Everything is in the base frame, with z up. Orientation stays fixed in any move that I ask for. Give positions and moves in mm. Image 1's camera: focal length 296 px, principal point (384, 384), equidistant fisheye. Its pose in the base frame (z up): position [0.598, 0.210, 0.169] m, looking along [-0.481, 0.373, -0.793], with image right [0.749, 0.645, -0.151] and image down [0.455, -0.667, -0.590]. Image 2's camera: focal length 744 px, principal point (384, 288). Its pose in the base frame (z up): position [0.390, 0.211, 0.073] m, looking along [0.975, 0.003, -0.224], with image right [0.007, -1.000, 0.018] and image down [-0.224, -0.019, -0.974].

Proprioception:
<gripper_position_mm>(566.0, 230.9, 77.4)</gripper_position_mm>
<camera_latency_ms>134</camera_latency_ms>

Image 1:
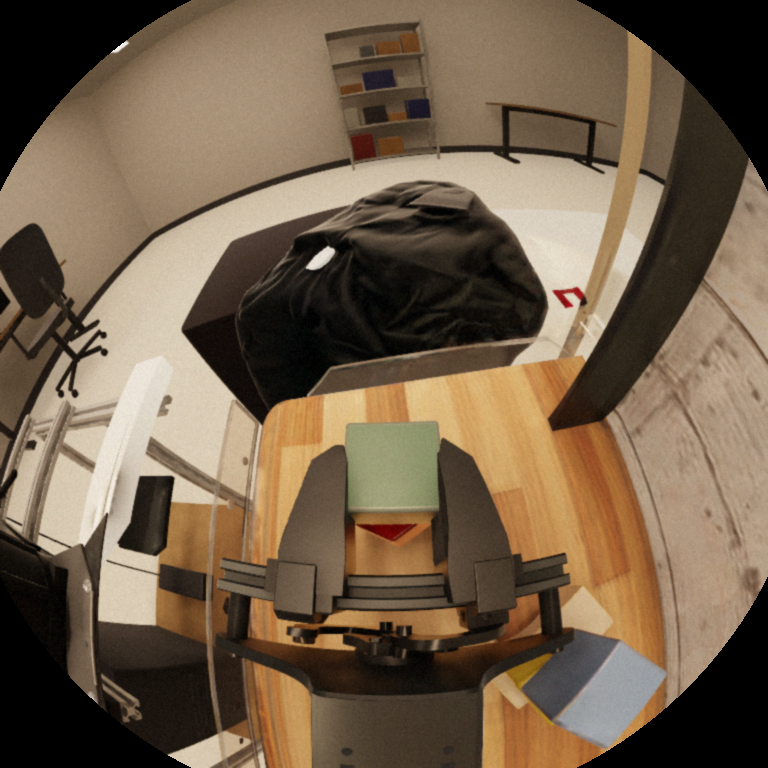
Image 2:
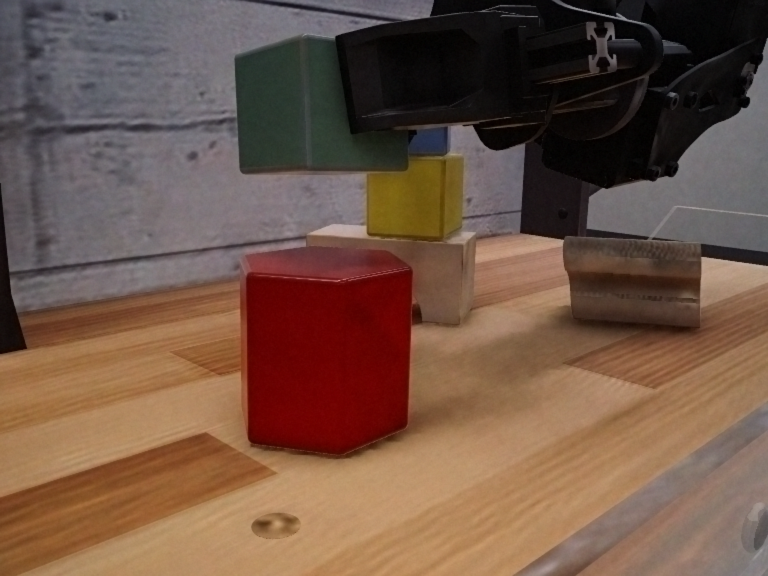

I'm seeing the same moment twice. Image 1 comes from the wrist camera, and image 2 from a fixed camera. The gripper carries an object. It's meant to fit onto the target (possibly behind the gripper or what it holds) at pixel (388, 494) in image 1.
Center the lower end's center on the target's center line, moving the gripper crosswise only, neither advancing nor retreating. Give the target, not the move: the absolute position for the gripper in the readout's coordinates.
(560.6, 230.0, 77.4)
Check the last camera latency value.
134 ms
